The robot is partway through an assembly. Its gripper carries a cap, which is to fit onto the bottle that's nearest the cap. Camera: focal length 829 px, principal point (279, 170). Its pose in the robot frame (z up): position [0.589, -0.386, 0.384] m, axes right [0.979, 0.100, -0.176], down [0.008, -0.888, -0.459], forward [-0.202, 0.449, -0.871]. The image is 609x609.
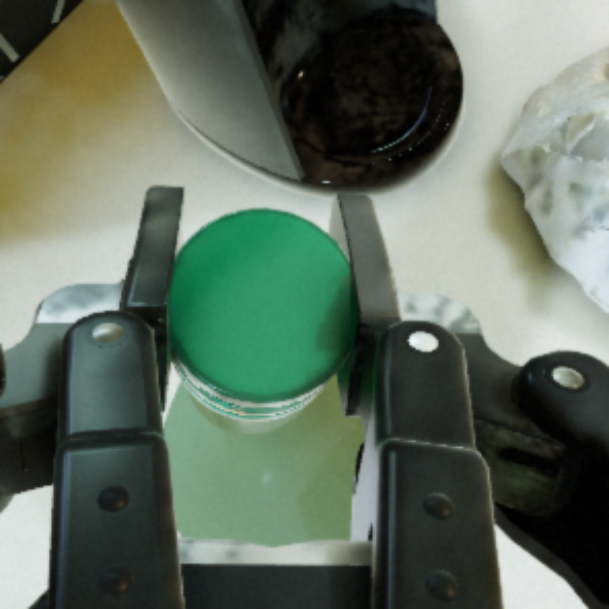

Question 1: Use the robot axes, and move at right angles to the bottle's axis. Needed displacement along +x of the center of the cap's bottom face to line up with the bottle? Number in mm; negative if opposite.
-0.9

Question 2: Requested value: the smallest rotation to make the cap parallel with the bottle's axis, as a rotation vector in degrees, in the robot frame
[-2, -15, 0]

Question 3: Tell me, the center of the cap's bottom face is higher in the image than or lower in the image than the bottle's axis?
Higher

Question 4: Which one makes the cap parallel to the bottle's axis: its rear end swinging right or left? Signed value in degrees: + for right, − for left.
-15

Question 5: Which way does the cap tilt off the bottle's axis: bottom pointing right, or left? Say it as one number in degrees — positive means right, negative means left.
-15

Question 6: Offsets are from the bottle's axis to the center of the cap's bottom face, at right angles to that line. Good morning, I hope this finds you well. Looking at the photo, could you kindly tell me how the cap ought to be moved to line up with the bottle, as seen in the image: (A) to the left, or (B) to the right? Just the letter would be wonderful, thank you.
A

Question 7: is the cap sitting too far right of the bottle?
yes

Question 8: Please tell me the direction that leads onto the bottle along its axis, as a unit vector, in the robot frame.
[0.00, 0.00, -1.00]

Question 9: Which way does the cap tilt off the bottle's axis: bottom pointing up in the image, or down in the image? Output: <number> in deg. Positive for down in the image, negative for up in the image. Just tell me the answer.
-4

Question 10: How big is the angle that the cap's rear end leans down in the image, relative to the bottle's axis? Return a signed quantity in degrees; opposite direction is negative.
4
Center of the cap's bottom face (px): (254, 333)
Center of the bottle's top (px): (251, 364)
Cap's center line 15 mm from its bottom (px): (259, 312)
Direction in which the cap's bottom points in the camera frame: [-0.08, 0.40, 0.91]
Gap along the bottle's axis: 4.4 mm
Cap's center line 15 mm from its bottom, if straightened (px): (236, 306)
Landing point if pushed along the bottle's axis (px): (259, 340)
